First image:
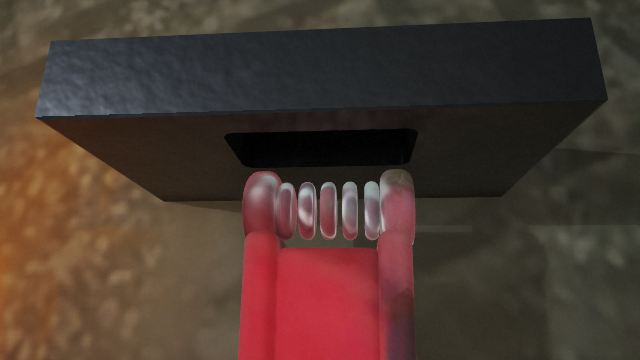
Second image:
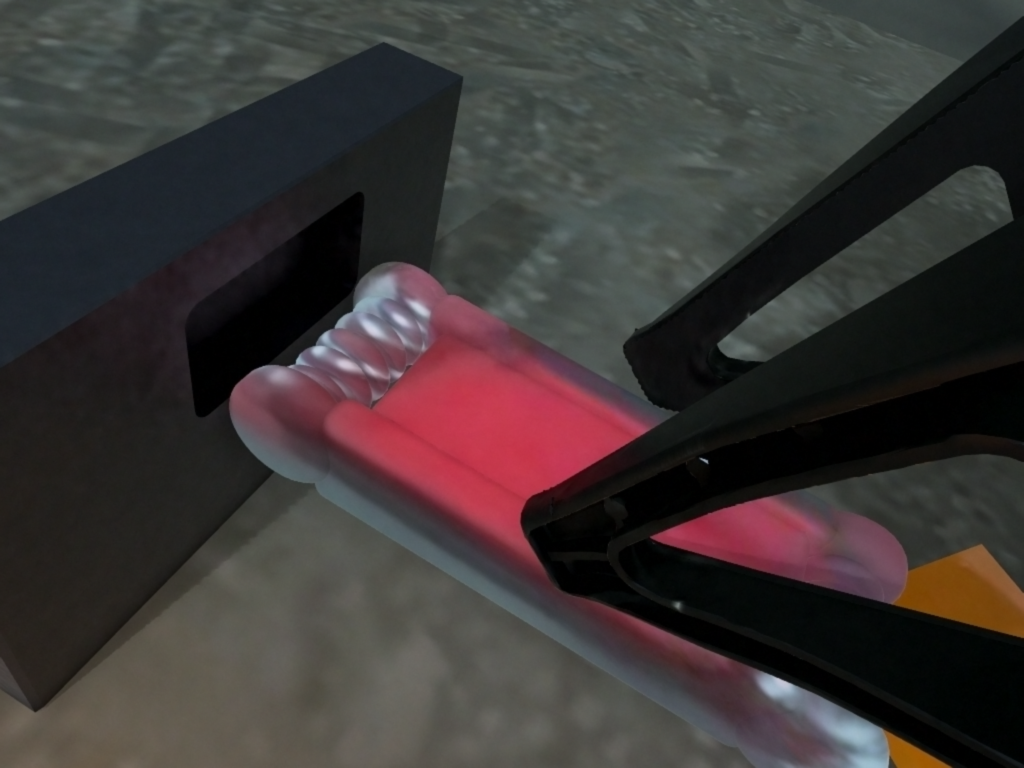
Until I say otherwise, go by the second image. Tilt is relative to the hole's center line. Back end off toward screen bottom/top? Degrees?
Toward screen bottom, 2.6°
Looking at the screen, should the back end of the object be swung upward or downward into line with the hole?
upward
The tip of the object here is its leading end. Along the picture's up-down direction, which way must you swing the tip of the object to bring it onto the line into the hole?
Downward
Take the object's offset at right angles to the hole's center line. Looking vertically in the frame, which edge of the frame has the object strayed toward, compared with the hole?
The bottom edge
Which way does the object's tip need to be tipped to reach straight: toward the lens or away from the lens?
Away from the lens, by 2.0°.
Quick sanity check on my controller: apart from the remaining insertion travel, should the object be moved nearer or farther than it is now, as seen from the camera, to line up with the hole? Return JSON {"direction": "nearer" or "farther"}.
{"direction": "nearer"}
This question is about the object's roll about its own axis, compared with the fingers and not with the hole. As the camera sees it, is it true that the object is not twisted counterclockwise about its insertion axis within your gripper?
No
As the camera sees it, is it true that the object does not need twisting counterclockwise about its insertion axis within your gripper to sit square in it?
Yes
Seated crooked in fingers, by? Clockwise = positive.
-4.0°
